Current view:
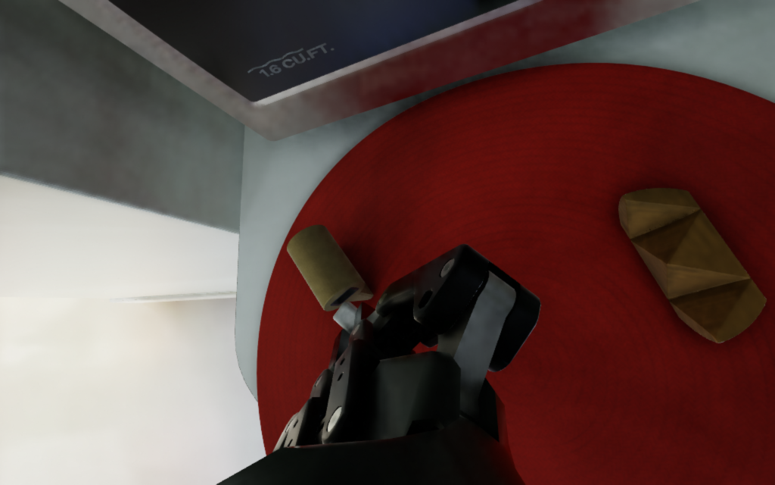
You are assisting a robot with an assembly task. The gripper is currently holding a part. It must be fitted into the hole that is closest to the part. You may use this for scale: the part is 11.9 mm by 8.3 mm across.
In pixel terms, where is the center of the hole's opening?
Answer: (344, 296)
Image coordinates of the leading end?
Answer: (340, 309)
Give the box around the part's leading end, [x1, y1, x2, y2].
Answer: [331, 300, 349, 318]
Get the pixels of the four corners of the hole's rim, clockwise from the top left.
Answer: (332, 303), (349, 288), (357, 289), (340, 304)
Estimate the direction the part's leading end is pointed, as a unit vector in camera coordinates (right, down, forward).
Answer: [-0.76, -0.58, 0.30]
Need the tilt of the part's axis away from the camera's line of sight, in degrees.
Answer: 73.3°
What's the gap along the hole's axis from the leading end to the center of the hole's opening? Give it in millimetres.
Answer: 4.6 mm
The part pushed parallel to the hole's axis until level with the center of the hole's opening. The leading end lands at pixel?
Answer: (336, 302)
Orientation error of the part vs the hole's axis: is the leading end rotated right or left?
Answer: Left
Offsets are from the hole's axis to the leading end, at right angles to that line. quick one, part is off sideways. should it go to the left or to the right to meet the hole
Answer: to the right
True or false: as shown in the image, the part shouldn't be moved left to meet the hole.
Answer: True
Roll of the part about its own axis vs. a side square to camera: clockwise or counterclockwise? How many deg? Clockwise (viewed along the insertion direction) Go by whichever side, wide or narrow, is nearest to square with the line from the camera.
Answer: Counterclockwise, 17.1°
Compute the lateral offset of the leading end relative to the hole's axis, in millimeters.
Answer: 5.8 mm
